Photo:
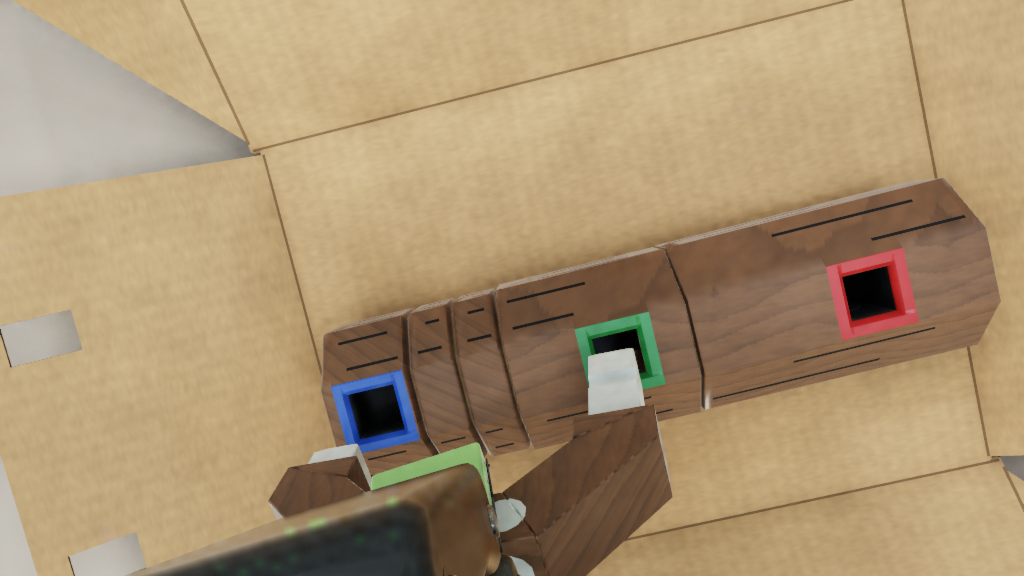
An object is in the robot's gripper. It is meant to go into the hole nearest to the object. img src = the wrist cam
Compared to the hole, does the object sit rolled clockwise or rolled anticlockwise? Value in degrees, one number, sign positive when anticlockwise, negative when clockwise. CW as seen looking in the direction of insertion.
0
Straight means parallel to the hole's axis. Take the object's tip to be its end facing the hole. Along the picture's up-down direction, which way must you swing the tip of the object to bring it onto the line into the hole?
Downward
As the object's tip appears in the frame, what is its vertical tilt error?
Tip tilted up
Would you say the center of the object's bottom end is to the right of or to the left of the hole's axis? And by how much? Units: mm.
2 mm left
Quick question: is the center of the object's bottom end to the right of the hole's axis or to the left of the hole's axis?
left
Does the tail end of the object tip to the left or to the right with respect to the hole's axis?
left
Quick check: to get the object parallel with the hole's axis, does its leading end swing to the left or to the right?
left
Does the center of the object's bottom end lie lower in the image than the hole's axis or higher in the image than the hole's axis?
lower
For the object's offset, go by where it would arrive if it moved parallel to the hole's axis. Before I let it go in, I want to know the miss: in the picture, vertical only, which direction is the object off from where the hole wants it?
Down
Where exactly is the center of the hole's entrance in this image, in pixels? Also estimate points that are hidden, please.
(619, 356)
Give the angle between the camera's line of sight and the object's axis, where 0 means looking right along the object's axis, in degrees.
29
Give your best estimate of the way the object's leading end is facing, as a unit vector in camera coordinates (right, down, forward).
[0.10, -0.39, 0.91]
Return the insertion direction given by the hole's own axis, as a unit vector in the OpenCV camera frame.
[0.04, -0.09, 0.99]
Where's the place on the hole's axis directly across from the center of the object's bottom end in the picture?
(623, 362)
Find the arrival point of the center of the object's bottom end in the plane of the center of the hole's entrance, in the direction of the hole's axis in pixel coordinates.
(611, 359)
